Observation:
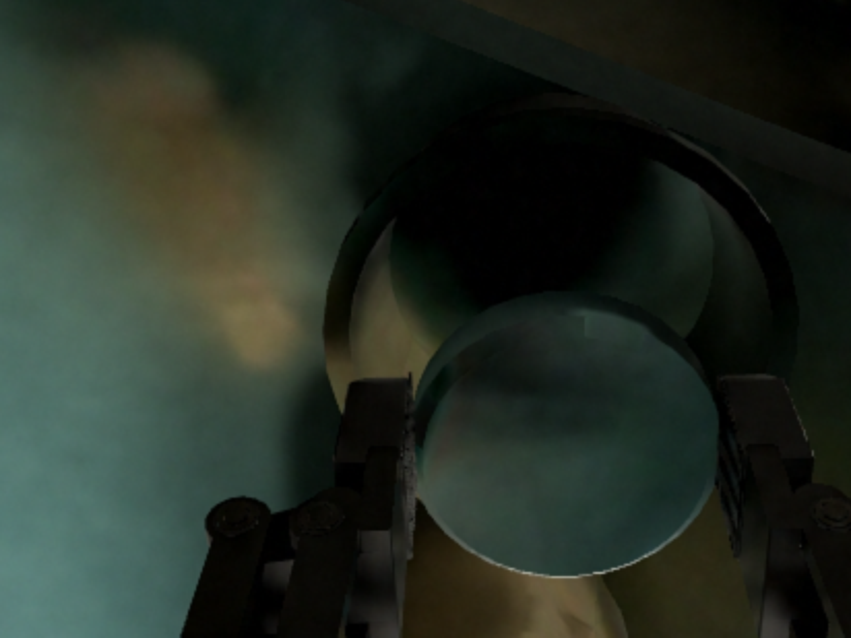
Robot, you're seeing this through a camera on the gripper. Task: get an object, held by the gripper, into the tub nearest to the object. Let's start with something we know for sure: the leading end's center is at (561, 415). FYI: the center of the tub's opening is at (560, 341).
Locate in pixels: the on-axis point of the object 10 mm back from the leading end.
(565, 457)

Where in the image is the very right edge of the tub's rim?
(773, 319)

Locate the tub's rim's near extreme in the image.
(538, 143)

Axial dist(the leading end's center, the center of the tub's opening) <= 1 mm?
no

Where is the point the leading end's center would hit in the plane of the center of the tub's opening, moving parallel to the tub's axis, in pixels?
(558, 386)

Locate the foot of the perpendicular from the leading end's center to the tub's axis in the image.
(563, 369)

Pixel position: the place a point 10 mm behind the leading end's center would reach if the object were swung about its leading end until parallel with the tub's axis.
(565, 455)

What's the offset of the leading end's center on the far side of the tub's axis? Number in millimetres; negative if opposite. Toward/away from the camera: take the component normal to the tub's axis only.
+8

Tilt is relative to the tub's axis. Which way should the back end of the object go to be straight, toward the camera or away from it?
Toward the camera, by 2°.
